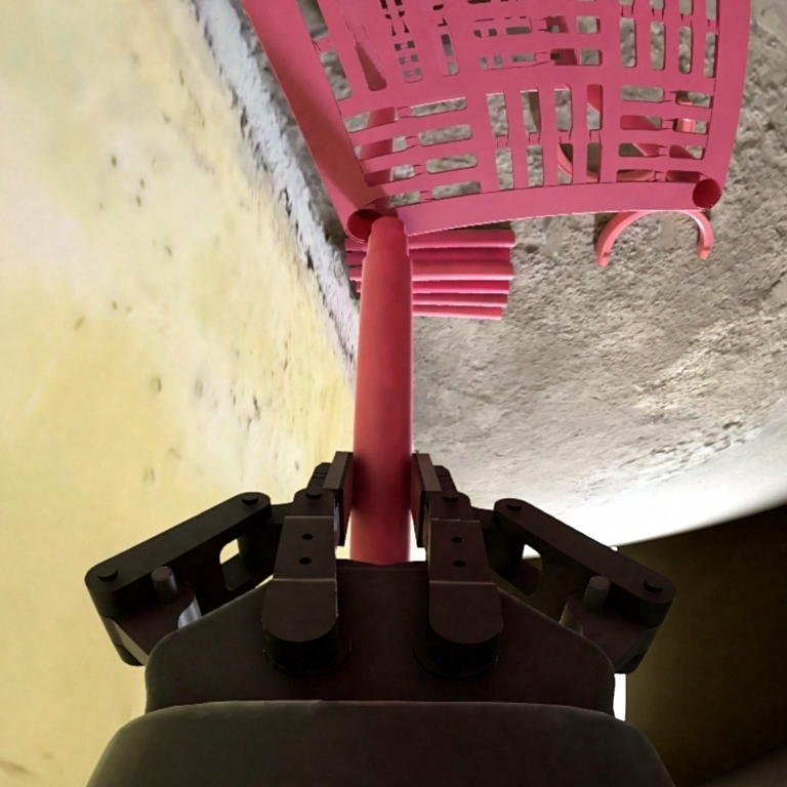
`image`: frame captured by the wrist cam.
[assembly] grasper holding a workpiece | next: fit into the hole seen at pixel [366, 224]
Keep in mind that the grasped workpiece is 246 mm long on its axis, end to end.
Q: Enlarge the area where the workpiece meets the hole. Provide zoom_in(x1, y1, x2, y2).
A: zoom_in(300, 170, 470, 340)
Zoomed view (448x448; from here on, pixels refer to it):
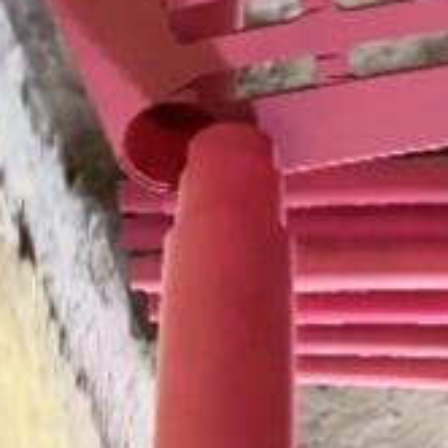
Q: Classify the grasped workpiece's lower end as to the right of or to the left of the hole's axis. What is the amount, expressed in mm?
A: right, 12 mm
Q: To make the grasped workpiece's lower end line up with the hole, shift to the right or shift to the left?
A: left
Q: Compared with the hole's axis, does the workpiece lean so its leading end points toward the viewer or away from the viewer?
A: toward
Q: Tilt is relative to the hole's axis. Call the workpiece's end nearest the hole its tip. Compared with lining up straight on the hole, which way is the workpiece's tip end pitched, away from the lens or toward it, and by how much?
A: Toward the lens, 14°
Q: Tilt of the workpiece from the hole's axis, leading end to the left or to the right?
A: left
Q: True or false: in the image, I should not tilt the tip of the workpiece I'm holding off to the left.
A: True
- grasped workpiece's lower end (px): [233, 151]
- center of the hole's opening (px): [174, 144]
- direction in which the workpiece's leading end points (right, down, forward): [0.02, -0.96, 0.29]
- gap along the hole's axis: 3 mm
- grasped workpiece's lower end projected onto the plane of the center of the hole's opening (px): [233, 144]
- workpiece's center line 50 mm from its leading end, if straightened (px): [224, 317]
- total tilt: 14°
